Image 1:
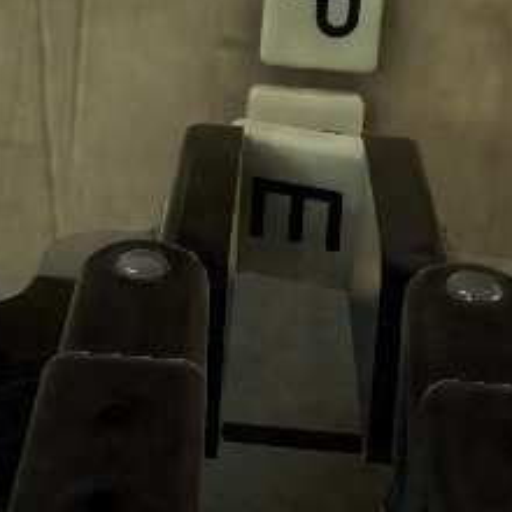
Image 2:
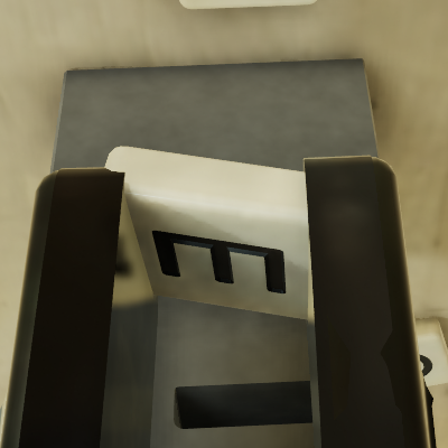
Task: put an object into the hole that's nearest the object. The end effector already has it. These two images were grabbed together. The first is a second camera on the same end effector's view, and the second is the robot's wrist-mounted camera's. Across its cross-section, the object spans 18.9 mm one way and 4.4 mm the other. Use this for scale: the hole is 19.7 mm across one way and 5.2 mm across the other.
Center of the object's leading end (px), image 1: [292, 274]
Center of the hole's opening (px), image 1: [299, 438]
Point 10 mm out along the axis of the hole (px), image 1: [306, 363]
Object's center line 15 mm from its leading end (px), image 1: [300, 164]
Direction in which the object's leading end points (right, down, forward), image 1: [-0.05, 0.96, 0.29]
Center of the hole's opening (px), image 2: [263, 403]
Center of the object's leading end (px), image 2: [229, 288]
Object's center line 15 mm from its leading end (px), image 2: [218, 206]
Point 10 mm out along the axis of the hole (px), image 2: [261, 354]
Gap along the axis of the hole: 21 mm
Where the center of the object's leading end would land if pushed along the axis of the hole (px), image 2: [238, 404]
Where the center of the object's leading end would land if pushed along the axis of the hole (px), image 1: [277, 436]
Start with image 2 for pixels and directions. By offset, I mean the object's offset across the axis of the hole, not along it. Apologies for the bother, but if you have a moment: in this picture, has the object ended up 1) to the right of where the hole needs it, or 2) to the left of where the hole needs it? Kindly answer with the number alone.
2
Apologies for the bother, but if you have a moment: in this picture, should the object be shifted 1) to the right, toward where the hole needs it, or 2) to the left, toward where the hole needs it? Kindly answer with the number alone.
1
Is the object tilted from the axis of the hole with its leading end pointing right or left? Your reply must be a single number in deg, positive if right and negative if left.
1
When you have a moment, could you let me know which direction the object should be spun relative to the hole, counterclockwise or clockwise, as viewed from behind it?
Counterclockwise
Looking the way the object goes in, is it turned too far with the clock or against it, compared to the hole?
With it
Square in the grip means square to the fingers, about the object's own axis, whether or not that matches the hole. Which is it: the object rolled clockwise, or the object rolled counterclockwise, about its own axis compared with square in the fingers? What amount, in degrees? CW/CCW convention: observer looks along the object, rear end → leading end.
Clockwise, 12°
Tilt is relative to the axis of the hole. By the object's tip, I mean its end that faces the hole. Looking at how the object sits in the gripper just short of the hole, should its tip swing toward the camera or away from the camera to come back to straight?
Its tip should swing 9° toward the camera.
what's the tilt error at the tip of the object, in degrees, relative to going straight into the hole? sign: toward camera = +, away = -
-9°
